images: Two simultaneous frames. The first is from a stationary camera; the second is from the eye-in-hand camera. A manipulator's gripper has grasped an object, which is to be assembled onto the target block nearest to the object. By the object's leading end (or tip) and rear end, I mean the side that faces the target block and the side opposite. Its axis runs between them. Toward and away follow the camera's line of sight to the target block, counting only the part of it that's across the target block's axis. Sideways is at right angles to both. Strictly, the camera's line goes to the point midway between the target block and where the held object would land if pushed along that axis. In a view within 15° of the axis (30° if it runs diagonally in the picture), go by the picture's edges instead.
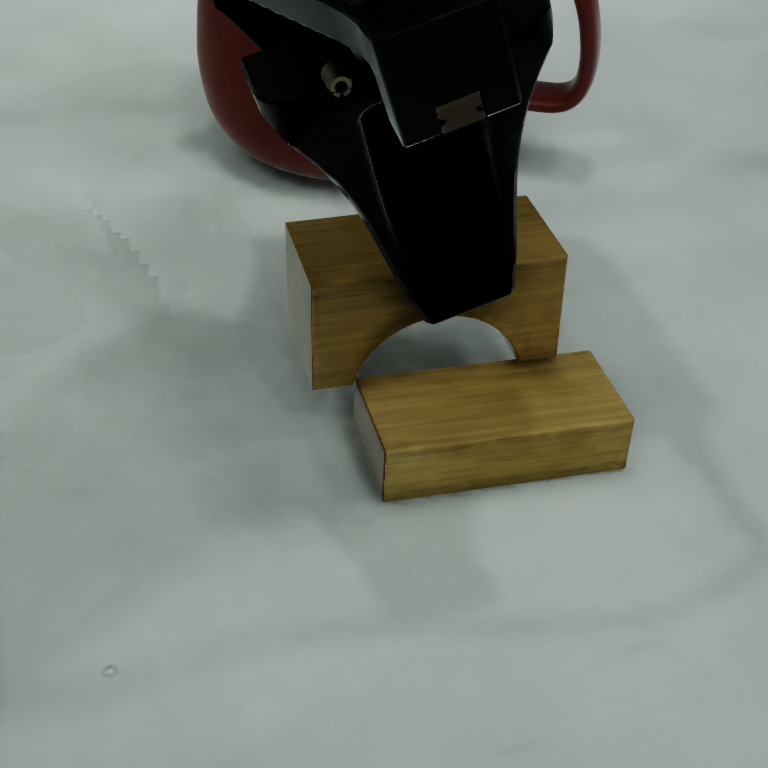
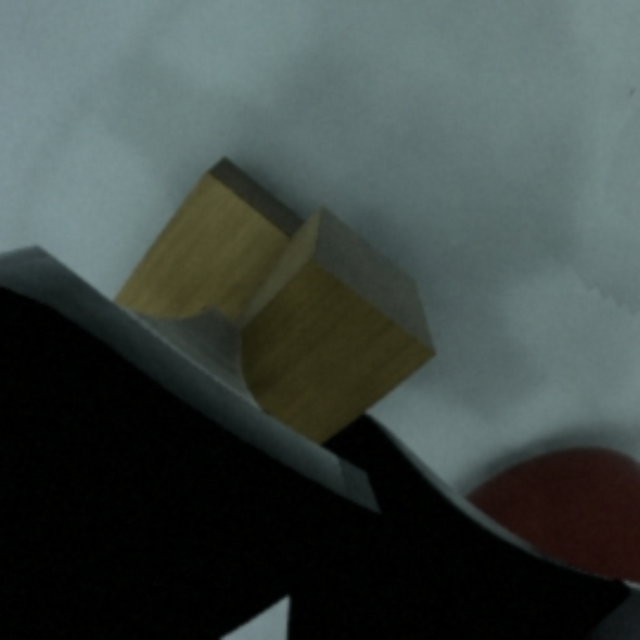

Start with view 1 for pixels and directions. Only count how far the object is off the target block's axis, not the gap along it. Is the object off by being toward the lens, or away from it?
Away from the lens, 19 mm.
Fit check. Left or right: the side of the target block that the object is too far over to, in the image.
Left
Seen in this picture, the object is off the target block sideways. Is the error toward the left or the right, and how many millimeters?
Toward the left, 18 mm
